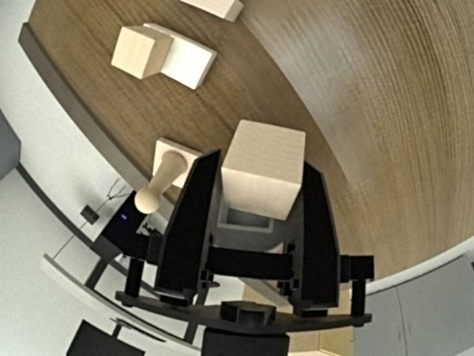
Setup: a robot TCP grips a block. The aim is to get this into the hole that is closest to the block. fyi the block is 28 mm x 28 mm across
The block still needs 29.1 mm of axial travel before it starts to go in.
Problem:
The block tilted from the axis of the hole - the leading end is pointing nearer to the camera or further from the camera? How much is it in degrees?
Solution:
nearer, 8 deg
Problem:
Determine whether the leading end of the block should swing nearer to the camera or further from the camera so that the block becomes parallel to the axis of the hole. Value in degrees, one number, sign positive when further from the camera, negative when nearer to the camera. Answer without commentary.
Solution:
8
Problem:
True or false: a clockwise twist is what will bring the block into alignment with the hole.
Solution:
False
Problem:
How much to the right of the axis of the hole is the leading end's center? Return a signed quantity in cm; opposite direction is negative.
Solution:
0.9
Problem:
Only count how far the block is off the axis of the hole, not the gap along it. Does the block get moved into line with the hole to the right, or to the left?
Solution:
left
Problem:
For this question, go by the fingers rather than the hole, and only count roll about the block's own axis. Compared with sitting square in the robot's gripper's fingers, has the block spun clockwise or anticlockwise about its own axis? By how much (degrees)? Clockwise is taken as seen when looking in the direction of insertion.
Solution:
clockwise, 9 deg
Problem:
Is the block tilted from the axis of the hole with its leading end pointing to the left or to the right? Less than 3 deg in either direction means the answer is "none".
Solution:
left
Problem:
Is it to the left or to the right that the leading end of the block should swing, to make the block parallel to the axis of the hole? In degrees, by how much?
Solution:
right, 10 deg
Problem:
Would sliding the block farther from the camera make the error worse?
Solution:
No
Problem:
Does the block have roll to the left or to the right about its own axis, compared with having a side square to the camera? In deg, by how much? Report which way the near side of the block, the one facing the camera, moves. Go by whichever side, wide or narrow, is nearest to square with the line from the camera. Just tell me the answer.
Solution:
left, 3 deg
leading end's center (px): [260, 188]
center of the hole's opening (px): [246, 202]
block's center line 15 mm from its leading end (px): [264, 169]
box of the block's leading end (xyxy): [224, 160, 292, 221]
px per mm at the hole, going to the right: 1.6
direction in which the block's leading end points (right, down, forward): [0.00, 0.58, 0.81]
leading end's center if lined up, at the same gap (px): [240, 182]
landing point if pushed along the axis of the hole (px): [263, 207]
